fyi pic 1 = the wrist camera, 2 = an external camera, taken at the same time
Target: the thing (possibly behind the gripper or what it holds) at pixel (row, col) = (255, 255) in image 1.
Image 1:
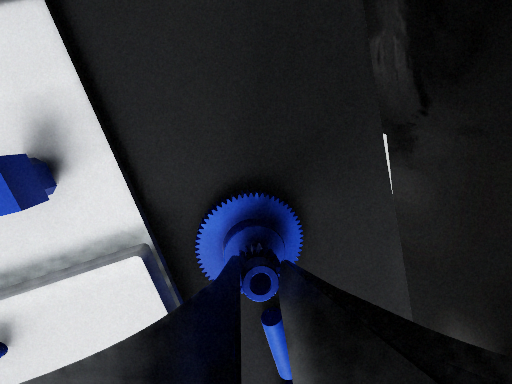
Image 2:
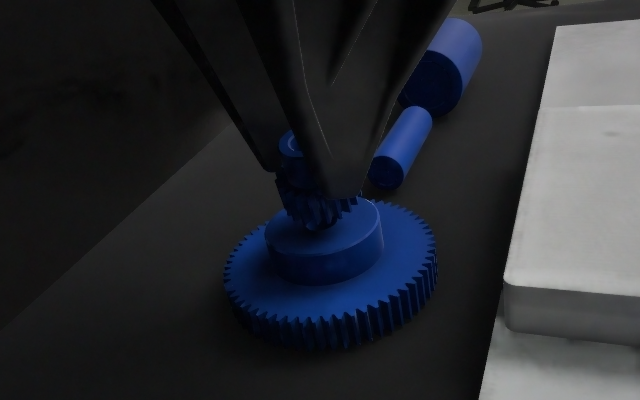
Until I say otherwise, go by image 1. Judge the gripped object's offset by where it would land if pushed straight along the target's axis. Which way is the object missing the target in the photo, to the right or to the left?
It's missing it to the left.
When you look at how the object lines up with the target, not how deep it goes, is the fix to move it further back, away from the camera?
No
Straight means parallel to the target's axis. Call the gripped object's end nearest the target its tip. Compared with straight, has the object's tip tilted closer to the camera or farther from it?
Farther from the camera.
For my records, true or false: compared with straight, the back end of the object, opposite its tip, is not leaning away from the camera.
True
